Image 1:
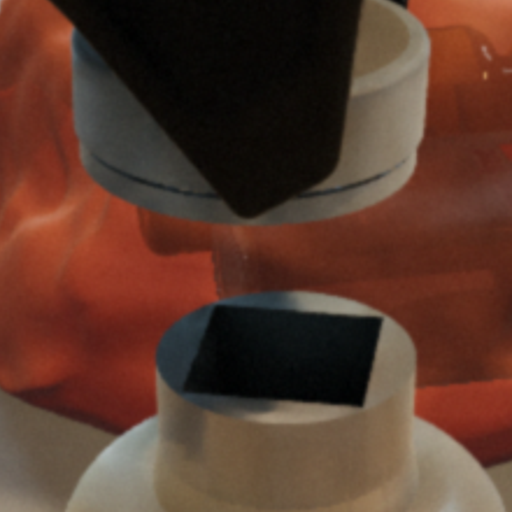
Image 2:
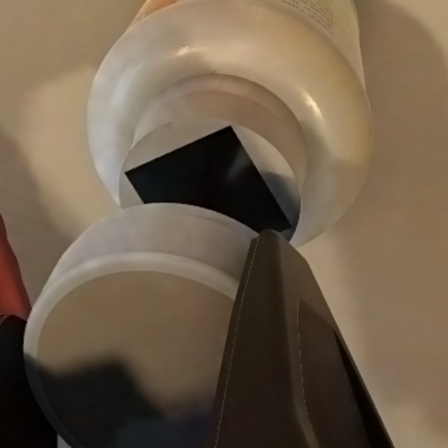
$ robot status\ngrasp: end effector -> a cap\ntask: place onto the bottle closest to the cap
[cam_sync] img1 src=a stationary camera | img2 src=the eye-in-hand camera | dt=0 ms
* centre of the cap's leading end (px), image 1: [248, 150]
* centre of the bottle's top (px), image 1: [285, 353]
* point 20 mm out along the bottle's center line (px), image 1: [285, 200]
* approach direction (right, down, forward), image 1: [0.01, 0.85, 0.53]
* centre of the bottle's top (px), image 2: [206, 199]
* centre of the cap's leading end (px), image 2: [180, 318]
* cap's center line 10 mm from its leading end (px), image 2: [167, 363]
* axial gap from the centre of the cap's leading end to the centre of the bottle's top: 0.0241 m
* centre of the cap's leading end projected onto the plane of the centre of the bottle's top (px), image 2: [201, 230]
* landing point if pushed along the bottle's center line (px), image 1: [250, 334]
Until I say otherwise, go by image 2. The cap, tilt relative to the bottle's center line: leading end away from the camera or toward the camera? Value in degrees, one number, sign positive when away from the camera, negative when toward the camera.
1
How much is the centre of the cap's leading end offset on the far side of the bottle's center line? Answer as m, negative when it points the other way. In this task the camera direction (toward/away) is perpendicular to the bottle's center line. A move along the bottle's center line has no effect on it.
0.0062
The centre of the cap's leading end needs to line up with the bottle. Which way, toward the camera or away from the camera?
toward
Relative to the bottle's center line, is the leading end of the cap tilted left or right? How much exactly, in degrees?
1° right
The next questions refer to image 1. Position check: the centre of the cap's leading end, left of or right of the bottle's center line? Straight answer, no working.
left
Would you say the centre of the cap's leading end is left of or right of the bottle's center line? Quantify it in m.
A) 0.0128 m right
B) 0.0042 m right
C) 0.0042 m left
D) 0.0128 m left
C
